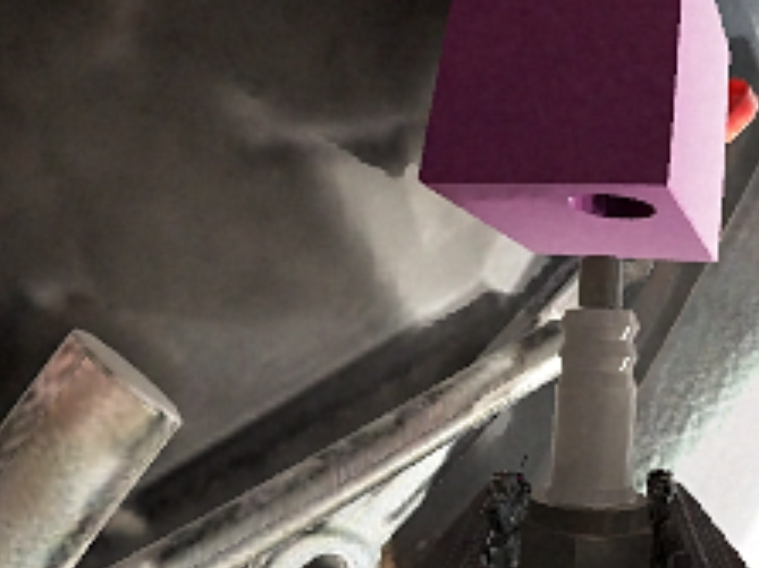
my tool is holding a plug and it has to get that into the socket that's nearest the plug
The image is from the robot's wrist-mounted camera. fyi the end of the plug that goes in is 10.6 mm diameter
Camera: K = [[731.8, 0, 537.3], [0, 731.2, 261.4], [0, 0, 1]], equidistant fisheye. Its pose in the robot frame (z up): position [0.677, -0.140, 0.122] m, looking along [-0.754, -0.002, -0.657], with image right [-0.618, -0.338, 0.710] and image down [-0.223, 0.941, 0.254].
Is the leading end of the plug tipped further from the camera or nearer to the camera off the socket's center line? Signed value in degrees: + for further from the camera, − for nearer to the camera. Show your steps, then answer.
If it were straight, the plug would be seen about 78° from end-on
It's seen about 84° from end-on
Its rear end leans 84 - 78 = 6° further from the camera, so its leading end points nearer to the camera
Answer: -6
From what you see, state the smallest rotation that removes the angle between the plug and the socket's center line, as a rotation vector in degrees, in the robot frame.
[0, 2, -7]
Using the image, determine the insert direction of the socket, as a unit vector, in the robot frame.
[0.00, -0.96, -0.28]
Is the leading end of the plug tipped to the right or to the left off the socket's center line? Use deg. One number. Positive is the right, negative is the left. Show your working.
Leading end at [601, 256]
30 mm back along its center line: [591, 482]
If it were straight, that would be at [573, 484]
The difference has a component of 17.2 px to the right
At about 7.66 px/mm, that's 17.2 / 7.66 = 2.2 mm
Its rear end leans asin(2.2 / 30) = 4° that way, so its leading end points to the left
Answer: -4
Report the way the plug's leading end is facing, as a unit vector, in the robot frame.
[0.12, -0.95, -0.28]
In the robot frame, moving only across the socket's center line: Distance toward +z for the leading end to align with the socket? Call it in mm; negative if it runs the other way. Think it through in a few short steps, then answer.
Move to the right ≈ 0.7 mm, along [-0.57, -0.23, 0.79]
Move further from the camera ≈ 1.6 mm, along [-0.82, 0.16, -0.55]
z: 0.7 × 0.79 + 1.6 × -0.55 = -0.3 mm
Answer: -0.3
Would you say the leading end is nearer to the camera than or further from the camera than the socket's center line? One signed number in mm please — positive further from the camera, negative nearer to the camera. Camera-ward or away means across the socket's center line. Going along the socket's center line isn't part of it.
-1.6
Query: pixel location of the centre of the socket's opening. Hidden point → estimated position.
[612, 207]
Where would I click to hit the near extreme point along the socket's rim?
[614, 194]
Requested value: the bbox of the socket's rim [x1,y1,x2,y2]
[569, 193, 657, 219]
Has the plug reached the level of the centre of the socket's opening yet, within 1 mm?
no
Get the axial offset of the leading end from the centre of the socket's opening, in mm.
7.4 mm
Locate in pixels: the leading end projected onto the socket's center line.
[606, 259]
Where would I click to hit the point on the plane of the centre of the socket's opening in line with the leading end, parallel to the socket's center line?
[607, 203]
